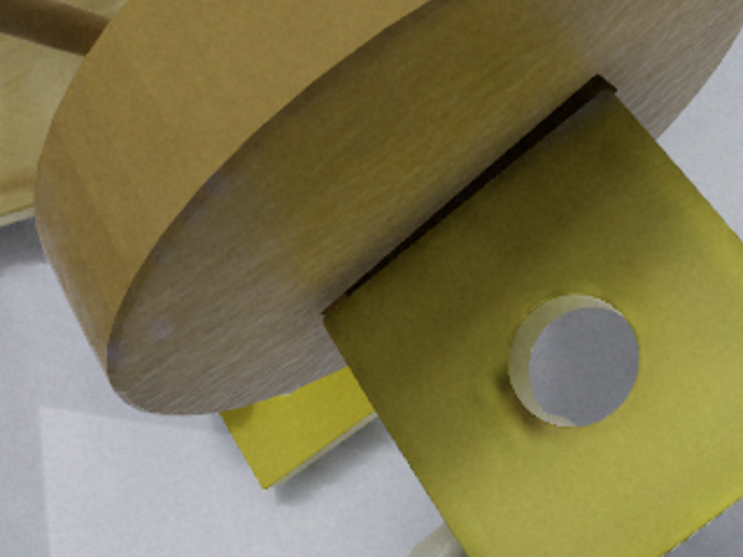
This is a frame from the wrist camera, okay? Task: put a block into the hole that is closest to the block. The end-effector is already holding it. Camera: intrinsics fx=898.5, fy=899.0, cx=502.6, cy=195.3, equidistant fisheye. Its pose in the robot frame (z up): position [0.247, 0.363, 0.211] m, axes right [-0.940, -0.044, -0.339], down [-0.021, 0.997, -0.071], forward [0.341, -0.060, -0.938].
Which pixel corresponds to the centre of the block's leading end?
(472, 215)

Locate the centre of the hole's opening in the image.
(466, 203)

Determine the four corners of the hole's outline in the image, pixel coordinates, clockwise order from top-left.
(317, 315), (597, 72), (618, 90), (359, 311)

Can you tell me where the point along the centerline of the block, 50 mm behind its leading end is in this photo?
(697, 521)

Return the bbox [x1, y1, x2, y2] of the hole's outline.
[317, 72, 618, 315]

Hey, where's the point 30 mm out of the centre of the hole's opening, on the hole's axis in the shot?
(594, 378)

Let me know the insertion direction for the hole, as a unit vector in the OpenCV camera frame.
[-0.58, -0.77, 0.27]

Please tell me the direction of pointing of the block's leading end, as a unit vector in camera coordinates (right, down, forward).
[-0.55, -0.72, 0.42]

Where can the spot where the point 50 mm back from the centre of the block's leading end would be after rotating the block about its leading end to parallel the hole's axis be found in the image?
(695, 517)

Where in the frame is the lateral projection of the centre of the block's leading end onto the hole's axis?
(477, 219)

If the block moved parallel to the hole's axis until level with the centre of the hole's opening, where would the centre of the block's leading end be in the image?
(461, 200)

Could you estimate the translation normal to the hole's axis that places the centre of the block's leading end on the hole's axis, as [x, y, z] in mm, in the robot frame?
[0.4, 0.3, -2.9]

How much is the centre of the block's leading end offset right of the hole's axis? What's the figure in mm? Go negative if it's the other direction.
-0.3

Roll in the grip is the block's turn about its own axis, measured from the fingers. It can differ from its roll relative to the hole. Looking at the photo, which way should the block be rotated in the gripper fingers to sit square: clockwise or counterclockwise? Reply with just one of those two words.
counterclockwise

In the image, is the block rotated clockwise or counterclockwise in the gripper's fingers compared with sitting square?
clockwise

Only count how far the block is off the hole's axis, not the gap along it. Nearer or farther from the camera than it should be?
nearer

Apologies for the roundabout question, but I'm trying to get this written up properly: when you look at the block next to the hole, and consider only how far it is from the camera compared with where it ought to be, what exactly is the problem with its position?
It's too close to the camera

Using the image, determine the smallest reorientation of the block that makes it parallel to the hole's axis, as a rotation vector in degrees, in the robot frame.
[-7, -6, -2]

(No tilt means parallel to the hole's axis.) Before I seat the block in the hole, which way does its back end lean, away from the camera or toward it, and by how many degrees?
Toward the camera, by 10 degrees.

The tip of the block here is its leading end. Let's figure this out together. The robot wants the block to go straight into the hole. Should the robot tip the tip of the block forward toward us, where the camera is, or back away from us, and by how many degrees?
Forward toward us, 10 degrees.

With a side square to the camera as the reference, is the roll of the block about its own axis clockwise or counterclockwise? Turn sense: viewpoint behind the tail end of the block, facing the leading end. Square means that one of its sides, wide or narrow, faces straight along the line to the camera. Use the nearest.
counterclockwise

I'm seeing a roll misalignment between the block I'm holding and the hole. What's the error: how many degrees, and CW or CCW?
9° CW
